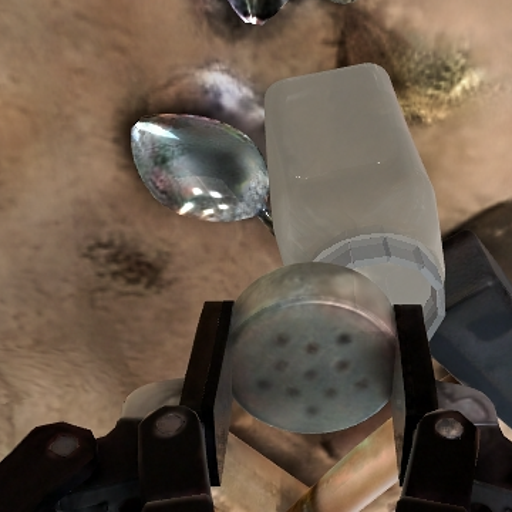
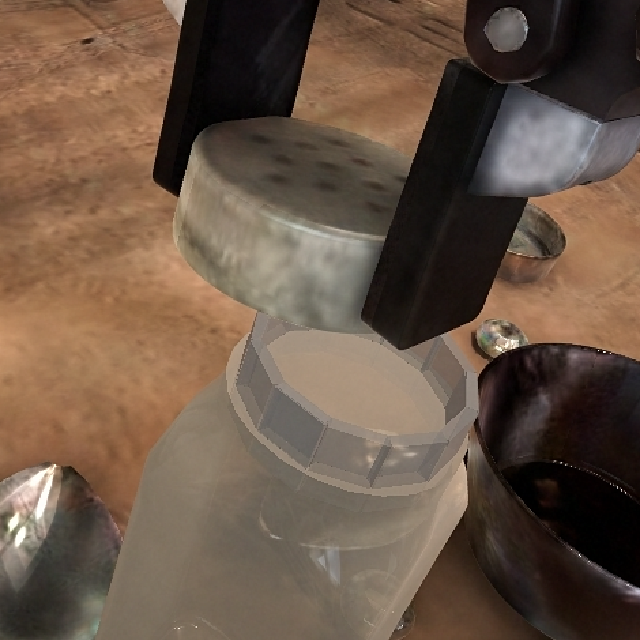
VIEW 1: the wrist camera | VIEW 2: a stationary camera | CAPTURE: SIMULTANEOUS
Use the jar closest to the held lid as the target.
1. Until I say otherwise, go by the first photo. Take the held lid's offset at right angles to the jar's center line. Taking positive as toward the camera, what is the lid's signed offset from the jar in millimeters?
+3.4 mm
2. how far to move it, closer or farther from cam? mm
farther, 3.4 mm
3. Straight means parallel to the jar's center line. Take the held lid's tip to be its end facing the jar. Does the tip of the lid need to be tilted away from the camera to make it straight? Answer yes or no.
no
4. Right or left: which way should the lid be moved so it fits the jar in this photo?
right
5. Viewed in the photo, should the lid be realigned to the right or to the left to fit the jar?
Right
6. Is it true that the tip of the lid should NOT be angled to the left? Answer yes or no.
no
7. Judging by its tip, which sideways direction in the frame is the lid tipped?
Right
